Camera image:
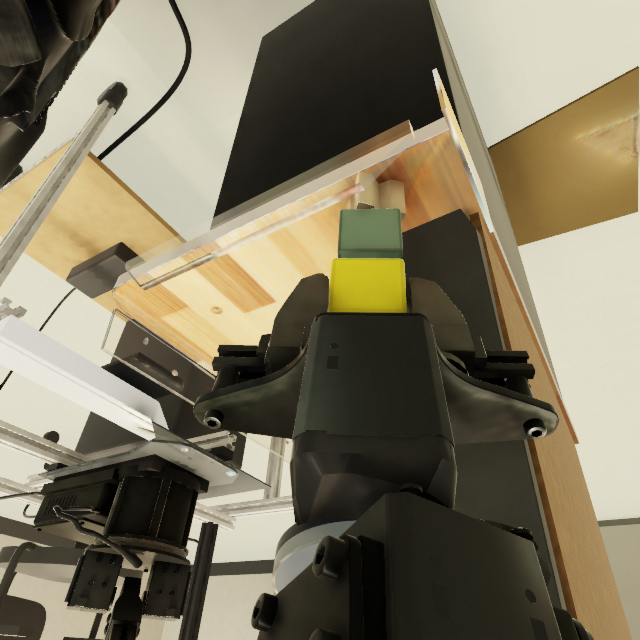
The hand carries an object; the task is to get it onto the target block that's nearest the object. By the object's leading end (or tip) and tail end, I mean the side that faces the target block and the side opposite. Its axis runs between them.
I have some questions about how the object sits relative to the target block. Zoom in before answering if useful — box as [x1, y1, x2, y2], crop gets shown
[300, 220, 450, 370]
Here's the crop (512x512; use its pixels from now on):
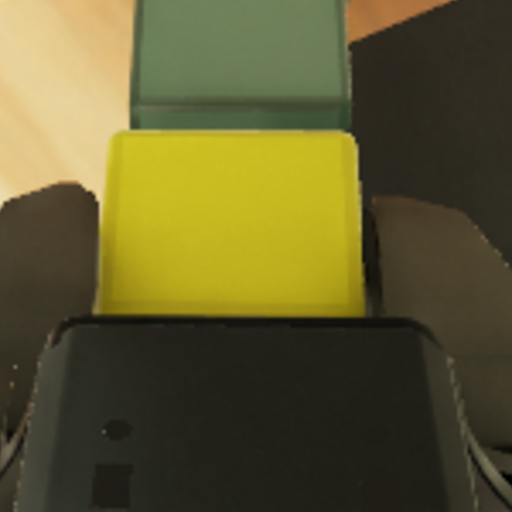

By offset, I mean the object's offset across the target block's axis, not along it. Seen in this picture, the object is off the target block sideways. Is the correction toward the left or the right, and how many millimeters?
Toward the right, 2 mm

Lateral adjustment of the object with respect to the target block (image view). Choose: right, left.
Right

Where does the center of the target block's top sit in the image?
[237, 184]

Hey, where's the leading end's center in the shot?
[225, 292]

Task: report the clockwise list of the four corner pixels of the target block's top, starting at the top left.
[126, 105], [354, 103], [338, 256], [134, 255]

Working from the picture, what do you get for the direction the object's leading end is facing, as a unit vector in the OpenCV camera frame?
[0.07, -0.79, 0.62]

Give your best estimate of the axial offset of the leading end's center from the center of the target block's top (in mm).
19 mm

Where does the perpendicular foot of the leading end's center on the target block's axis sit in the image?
[238, 288]

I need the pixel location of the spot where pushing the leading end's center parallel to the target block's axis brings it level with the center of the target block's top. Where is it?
[225, 188]

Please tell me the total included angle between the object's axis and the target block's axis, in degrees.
0.5 degrees
